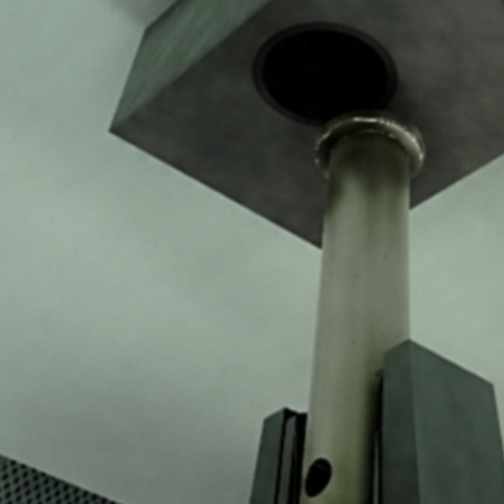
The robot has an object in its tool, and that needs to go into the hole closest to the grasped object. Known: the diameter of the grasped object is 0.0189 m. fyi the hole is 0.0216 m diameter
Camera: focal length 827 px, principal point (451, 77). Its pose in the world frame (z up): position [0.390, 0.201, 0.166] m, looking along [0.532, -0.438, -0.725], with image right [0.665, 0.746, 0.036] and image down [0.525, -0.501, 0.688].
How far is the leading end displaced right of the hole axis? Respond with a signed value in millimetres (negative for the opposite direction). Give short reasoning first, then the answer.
Leading end at (369, 146), hole at (325, 77)
Gap along the axis ≈ 8.3 mm
Pushed straight in, it lands at (371, 112)
Its miss has a component of 48.6 px right
Scale that way ≈ 5.67 px/mm
Offset = 48.6 / 5.67 = 8.6 mm
So: 8.6

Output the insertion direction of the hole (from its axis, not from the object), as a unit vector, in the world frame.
[0.00, 0.00, -1.00]

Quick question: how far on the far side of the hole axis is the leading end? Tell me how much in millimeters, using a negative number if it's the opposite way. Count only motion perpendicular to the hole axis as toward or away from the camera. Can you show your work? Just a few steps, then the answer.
Leading end at (369, 146), hole at (325, 77)
Gap along the axis ≈ 8.3 mm
Pushed straight in, it lands at (371, 112)
Its miss has a component of 31.3 px farther from the camera
Scale that way ≈ 3.99 px/mm
Offset = 31.3 / 3.99 = 7.8 mm
So: 7.8

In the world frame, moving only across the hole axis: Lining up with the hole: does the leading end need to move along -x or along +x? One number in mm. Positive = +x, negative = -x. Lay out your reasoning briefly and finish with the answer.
Move right ≈ -8.6 mm, along [0.76, 0.65, 0.00]
Move farther from the camera ≈ -7.8 mm, along [0.65, -0.76, 0.00]
x: -8.6 × 0.76 + -7.8 × 0.65 = -11.6 mm
So: -11.6

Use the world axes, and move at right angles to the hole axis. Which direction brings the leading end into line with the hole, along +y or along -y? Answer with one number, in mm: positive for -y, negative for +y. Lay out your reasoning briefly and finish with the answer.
Move right ≈ -8.6 mm, along [0.76, 0.65, 0.00]
Move farther from the camera ≈ -7.8 mm, along [0.65, -0.76, 0.00]
y: -8.6 × 0.65 + -7.8 × -0.76 = 0.3 mm
So: -0.3

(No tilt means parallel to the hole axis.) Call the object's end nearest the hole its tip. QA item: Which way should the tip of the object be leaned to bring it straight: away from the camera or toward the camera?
The tip should be leaned 3° toward the camera.

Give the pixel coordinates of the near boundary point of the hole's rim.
(327, 30)

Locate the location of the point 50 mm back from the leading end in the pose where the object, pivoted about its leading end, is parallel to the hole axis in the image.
(356, 433)

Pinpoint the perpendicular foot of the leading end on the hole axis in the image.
(321, 112)

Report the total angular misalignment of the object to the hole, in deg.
3°
